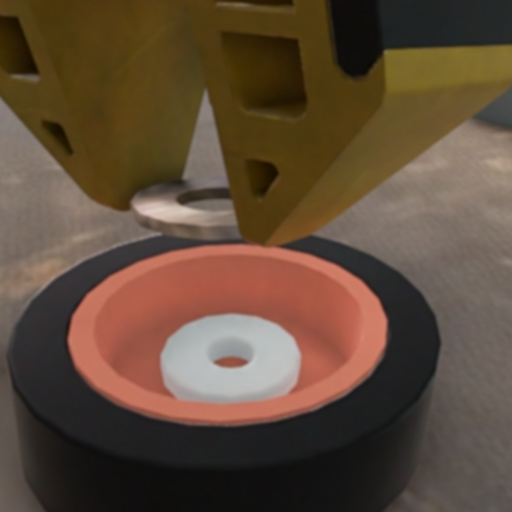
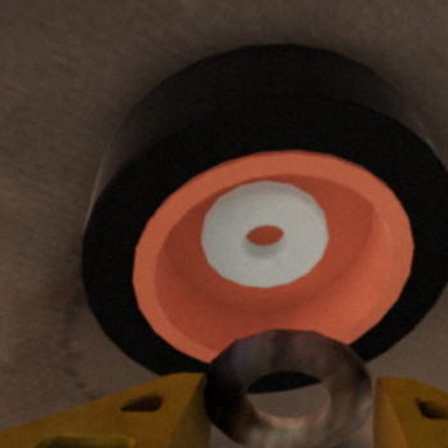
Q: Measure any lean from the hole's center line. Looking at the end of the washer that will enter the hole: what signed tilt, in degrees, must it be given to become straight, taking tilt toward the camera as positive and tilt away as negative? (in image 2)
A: 7°
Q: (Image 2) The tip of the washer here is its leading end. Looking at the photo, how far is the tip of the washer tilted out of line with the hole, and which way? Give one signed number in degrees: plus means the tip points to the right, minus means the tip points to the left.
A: 7°
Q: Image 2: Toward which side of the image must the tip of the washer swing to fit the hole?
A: Left
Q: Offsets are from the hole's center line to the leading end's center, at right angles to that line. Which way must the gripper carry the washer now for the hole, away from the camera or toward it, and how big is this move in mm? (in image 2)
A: Toward the camera, 3.5 mm.
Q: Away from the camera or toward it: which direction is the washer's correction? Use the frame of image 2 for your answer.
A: Toward the camera.
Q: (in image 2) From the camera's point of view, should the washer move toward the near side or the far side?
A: Toward the near side.
